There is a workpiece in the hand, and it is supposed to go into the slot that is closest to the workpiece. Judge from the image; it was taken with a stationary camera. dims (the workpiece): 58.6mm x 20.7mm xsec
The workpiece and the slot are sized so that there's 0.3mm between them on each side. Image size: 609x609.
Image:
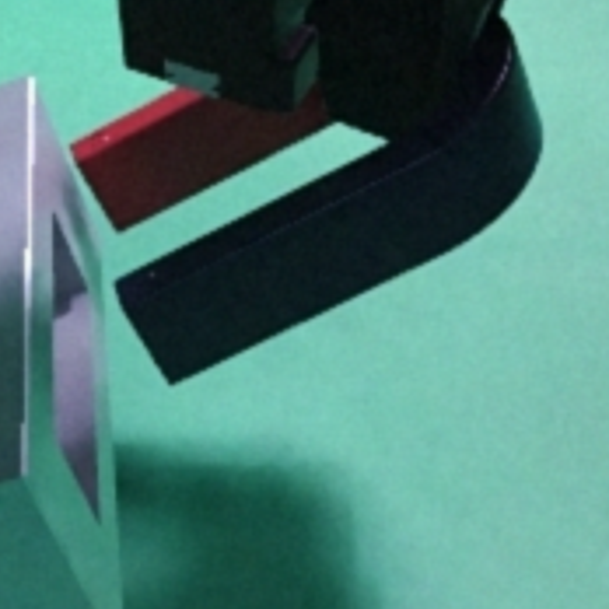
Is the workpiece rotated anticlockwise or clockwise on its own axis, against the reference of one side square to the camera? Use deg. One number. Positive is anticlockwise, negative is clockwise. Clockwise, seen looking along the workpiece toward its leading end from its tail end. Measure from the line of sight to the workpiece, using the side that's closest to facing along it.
35

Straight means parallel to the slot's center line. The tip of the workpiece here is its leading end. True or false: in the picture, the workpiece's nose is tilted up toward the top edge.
False

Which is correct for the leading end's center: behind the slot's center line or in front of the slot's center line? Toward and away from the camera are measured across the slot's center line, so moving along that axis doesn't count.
Behind

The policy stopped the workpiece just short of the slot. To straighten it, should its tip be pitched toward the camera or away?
Its tip should be pitched away from the camera.

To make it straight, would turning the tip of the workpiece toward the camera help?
No
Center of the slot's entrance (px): (74, 354)
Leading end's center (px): (113, 256)
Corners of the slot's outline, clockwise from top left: (52, 207), (89, 291), (100, 528), (54, 437)
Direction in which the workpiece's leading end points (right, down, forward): [-0.88, 0.45, 0.15]
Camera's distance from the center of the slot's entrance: 21.2 cm
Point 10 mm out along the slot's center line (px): (129, 338)
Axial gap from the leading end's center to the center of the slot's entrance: 7.8 mm
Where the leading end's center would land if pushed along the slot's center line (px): (73, 268)
